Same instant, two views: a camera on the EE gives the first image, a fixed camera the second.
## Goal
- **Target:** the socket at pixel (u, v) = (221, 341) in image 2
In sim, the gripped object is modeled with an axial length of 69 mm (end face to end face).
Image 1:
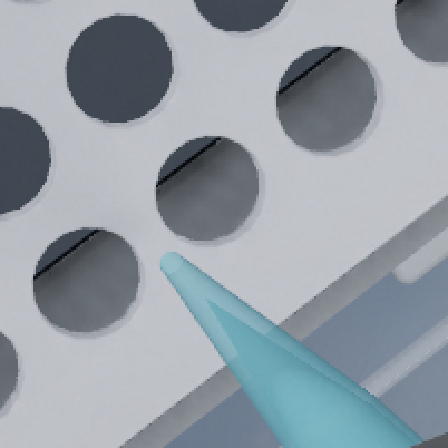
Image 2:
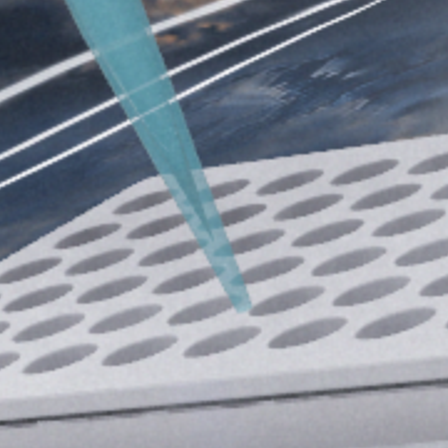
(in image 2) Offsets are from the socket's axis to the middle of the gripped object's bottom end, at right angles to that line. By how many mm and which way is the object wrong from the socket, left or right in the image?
3 mm right

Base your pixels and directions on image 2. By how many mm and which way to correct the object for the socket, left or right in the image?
3 mm left

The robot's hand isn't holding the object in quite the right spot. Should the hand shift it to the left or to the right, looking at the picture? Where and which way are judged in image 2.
It should shift it to the left.

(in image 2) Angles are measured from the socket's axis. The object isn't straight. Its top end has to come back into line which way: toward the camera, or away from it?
away

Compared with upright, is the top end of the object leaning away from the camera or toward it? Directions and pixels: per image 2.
toward

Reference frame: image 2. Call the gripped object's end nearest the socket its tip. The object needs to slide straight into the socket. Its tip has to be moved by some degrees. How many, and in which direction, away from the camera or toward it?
9 degrees, toward the camera.

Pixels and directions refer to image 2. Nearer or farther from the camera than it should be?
nearer

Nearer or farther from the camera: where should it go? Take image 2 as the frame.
farther

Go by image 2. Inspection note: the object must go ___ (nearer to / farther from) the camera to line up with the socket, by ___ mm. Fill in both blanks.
Farther from, 4 mm

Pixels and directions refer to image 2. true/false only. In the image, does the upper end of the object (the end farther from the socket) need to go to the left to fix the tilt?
false

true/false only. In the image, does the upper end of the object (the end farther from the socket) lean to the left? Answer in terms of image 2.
true
